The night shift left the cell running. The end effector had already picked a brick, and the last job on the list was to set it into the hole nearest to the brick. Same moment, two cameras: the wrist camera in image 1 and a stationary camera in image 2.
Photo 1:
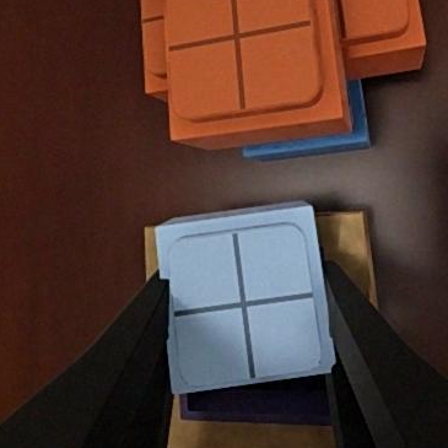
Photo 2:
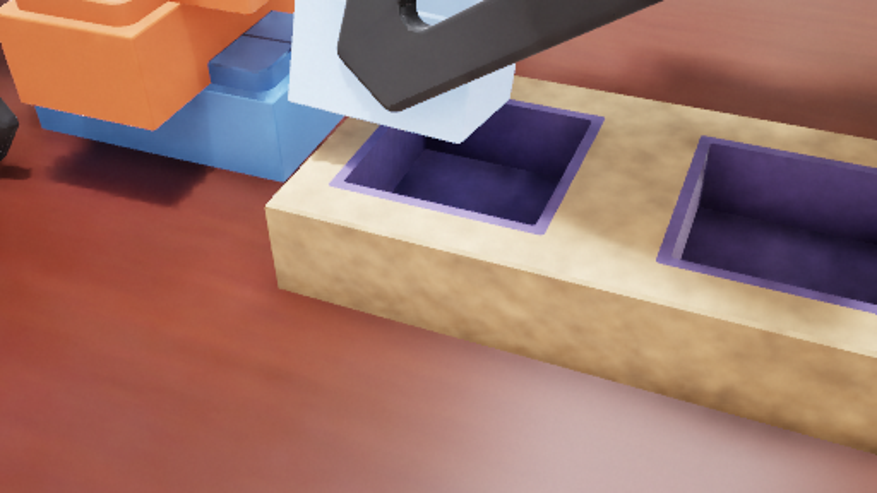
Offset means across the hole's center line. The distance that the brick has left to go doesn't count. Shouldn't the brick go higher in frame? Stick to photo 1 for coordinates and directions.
No

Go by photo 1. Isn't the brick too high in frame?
Yes

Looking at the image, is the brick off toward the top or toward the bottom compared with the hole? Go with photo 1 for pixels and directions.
It's off toward the top of the image.

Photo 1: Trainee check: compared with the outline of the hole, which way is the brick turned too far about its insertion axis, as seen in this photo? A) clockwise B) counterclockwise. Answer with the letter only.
B

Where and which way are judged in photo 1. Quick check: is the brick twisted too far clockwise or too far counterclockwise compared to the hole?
counterclockwise

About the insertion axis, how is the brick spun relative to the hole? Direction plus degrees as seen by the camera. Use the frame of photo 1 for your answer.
CCW 3°

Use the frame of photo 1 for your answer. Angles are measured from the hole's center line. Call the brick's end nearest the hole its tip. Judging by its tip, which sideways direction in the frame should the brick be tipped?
Right

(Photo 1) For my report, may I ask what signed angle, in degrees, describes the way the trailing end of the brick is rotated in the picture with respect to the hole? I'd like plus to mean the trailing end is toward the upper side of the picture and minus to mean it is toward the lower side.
-2°
